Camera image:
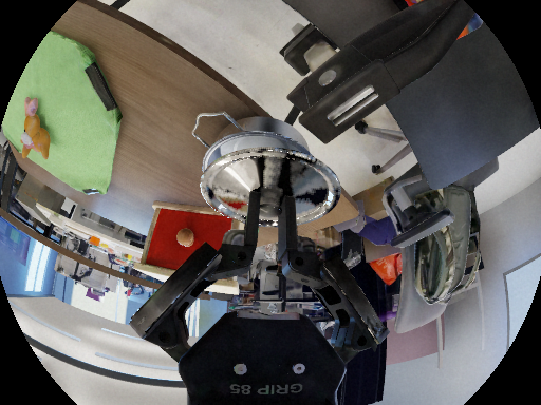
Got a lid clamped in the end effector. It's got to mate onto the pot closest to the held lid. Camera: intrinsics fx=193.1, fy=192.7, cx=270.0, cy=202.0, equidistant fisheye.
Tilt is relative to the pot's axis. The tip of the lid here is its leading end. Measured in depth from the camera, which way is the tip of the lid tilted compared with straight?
Toward the camera

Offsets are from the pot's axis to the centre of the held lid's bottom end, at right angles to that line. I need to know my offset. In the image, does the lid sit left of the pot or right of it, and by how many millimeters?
Right of it, 9.5 mm

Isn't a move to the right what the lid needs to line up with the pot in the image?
No

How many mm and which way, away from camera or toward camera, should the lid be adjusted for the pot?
14.4 mm away from the camera.

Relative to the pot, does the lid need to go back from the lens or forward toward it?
Back from the lens, 14.4 mm.

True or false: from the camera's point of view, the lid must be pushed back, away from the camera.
True
